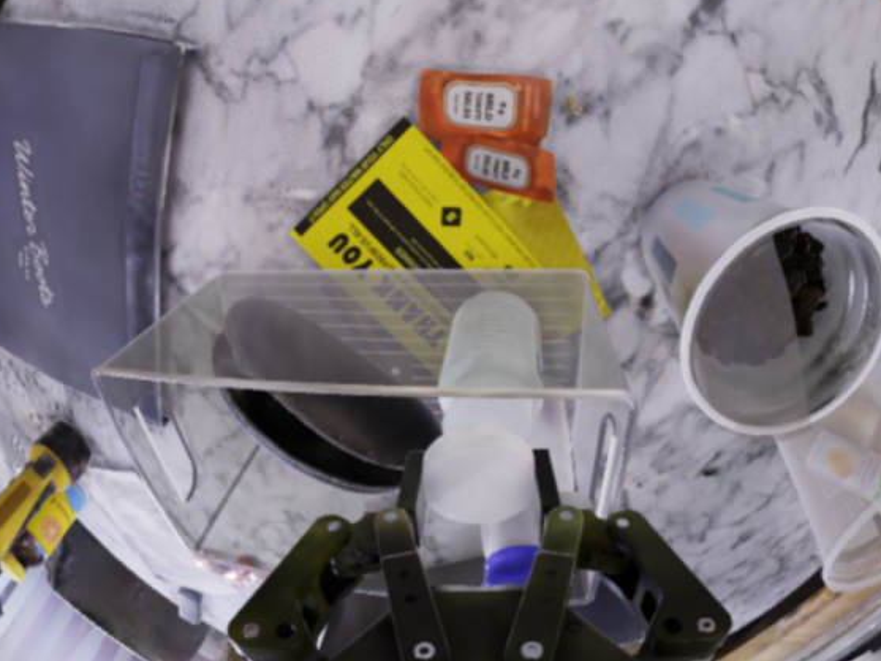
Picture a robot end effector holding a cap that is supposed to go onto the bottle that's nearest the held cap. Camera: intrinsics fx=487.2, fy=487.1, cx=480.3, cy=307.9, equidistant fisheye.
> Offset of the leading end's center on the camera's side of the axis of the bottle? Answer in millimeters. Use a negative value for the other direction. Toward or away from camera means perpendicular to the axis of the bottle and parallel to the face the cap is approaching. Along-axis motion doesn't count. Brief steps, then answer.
Leading end at (478, 468), bottle at (487, 429)
Gap along the axis ≈ 25.2 mm
Pushed straight on, it lands at (482, 429)
Its miss has a component of 0.6 px farther from the camera
Scale that way ≈ 1.69 px/mm
Offset = 0.6 / 1.69 = 0.4 mm
Final answer: -0.4
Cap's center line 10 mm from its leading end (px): (479, 486)
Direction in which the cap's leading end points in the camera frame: [-0.02, -0.42, 0.91]
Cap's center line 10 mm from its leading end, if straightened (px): (477, 486)
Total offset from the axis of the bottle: 1.9 mm
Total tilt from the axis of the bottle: 5 deg
